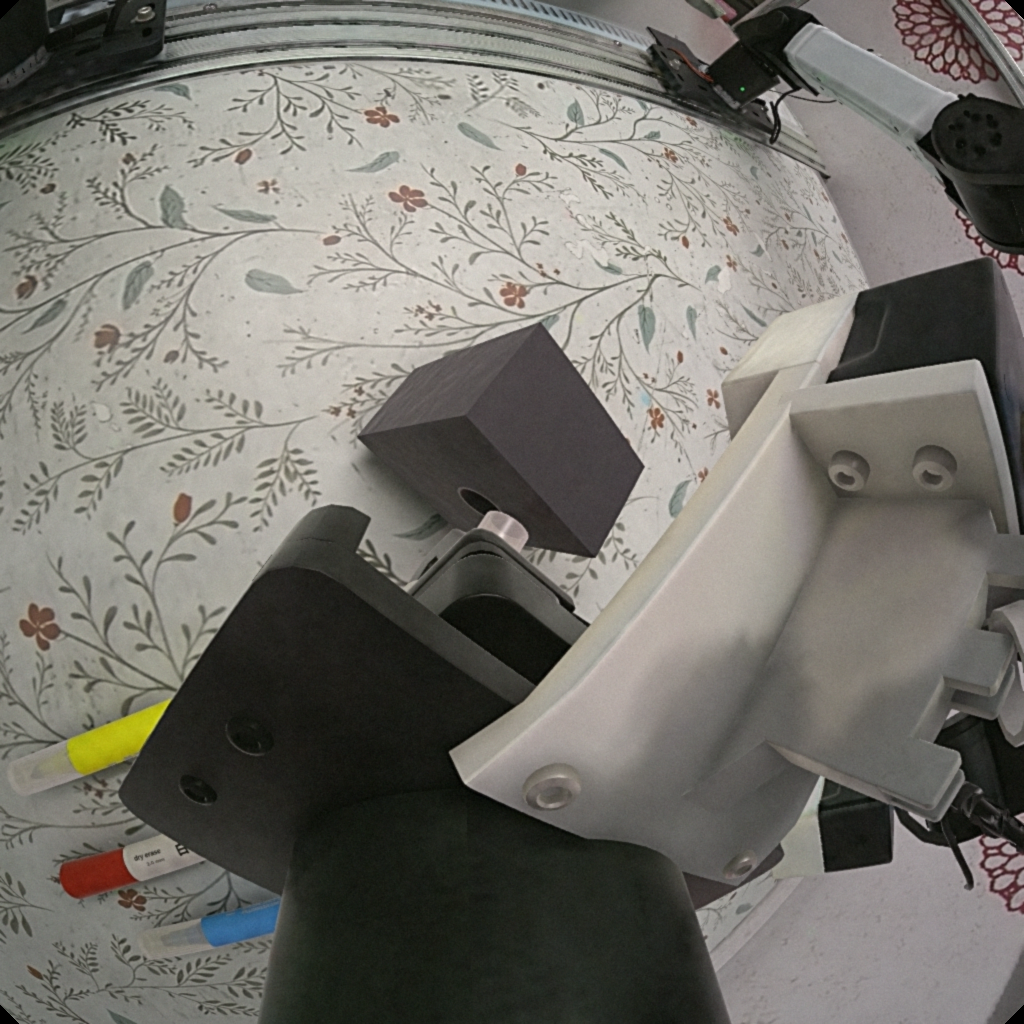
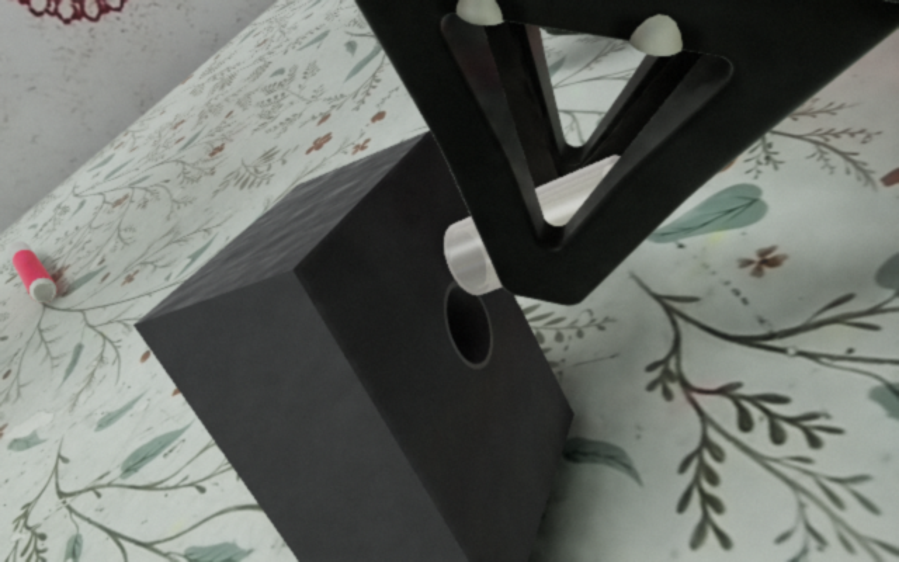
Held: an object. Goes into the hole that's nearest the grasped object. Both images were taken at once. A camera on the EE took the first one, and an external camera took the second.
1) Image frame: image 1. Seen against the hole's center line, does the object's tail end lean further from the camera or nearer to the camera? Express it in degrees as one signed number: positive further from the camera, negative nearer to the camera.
-5.9

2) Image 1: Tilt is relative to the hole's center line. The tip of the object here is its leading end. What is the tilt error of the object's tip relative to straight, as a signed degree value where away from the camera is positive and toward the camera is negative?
+5.9°

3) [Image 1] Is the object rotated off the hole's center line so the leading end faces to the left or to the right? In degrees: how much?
0.2° left

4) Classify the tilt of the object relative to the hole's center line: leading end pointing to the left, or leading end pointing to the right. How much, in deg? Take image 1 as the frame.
0.2° left

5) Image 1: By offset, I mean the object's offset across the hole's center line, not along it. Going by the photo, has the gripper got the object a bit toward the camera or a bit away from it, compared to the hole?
A bit toward the camera, 6.1 mm.

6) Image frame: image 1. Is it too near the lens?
Yes
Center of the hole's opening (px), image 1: (480, 504)
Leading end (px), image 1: (507, 526)
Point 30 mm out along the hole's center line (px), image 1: (429, 580)
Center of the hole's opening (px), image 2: (469, 323)
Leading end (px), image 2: (467, 259)
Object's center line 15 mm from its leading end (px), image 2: (529, 234)
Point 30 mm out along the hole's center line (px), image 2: (609, 286)
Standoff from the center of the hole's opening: 3.0 mm
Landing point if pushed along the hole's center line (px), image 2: (454, 263)
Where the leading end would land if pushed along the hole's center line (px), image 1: (512, 518)

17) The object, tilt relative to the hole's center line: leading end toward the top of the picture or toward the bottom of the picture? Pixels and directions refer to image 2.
Down

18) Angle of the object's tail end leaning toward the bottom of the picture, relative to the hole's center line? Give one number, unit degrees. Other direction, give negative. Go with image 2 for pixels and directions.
-3.5

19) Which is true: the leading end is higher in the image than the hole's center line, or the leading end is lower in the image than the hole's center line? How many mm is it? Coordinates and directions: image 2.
12.5 mm higher
